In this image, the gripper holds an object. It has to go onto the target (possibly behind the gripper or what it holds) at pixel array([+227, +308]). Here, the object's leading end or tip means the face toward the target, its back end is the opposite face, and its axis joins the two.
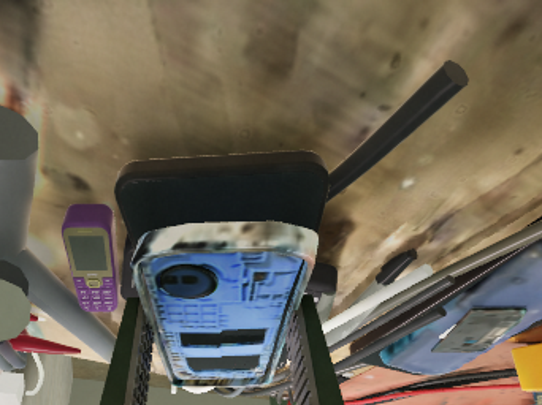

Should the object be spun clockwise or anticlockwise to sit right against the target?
anticlockwise
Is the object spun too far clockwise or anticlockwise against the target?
clockwise
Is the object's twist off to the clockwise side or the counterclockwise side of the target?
clockwise
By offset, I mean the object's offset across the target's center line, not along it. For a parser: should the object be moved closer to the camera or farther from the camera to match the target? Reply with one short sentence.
It should be moved farther from the camera.
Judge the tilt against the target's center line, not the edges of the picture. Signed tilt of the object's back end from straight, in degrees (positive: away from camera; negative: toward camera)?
+4°
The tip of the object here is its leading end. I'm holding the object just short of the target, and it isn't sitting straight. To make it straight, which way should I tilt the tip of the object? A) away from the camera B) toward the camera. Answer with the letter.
A
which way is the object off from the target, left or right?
left
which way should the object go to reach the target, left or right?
right
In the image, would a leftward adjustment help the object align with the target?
No
